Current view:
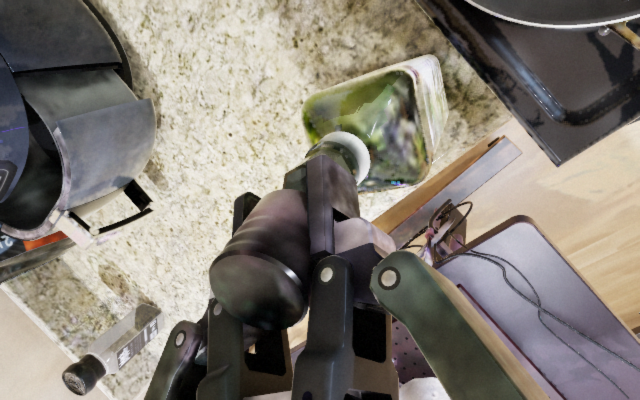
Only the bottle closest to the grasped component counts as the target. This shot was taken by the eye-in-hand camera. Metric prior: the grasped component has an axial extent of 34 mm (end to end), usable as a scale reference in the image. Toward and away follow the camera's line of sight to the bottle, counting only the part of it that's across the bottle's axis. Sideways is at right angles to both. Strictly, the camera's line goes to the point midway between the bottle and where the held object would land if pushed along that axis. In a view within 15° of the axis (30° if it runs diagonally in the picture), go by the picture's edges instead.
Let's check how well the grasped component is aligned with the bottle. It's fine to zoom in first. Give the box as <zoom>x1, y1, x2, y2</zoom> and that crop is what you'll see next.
<zoom>210, 120, 450, 360</zoom>
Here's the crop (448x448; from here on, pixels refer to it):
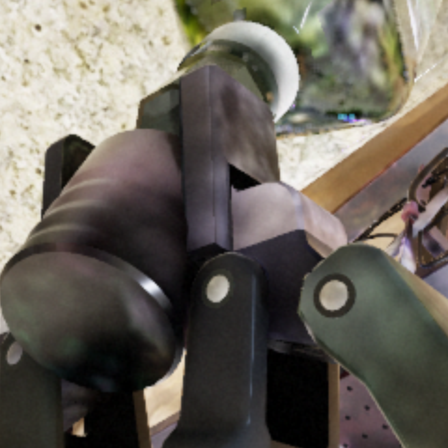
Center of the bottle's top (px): [181, 134]
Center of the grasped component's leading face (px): [158, 198]
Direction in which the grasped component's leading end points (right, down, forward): [0.27, -0.51, 0.82]
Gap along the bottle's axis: 34 mm
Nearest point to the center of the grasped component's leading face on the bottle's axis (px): [116, 195]
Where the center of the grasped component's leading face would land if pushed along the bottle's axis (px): [217, 136]
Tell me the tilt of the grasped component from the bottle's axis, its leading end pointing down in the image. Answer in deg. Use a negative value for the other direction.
-9
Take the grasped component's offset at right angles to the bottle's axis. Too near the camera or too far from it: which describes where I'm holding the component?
Too near the camera.
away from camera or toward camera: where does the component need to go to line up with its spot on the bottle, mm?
away from camera, 6 mm
